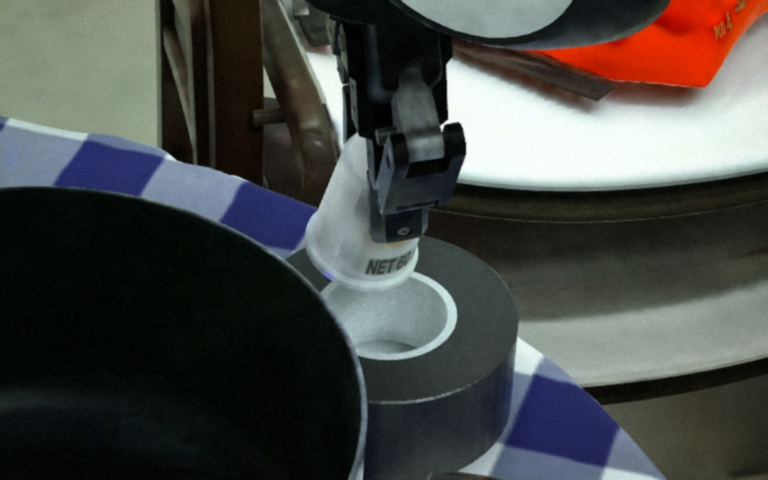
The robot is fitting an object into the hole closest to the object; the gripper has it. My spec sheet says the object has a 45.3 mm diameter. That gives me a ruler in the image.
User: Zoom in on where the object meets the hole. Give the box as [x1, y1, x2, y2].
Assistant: [190, 130, 540, 480]
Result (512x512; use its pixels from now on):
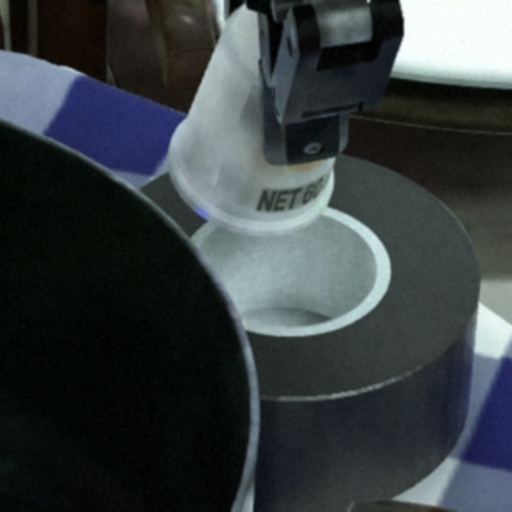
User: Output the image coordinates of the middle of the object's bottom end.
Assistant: (249, 172)
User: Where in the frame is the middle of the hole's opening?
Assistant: (286, 266)
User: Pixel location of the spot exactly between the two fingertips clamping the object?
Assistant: (284, 94)
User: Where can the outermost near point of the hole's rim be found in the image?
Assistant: (284, 327)
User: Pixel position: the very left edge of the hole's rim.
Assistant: (195, 263)
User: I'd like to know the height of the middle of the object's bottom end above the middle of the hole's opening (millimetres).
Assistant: 28
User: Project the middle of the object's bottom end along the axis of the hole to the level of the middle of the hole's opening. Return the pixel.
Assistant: (246, 253)
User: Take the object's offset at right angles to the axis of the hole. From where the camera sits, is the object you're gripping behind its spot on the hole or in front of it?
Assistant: Behind
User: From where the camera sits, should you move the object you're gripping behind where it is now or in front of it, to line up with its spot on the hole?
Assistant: In front
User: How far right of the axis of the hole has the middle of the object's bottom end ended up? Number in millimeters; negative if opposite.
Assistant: -11
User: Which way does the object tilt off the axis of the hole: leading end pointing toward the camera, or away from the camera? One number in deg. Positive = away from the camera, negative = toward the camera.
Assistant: 9
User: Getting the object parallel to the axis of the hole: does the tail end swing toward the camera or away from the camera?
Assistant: Away
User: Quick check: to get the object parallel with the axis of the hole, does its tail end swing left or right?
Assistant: Left
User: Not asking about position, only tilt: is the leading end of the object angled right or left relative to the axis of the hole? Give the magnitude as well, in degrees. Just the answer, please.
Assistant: 12° left
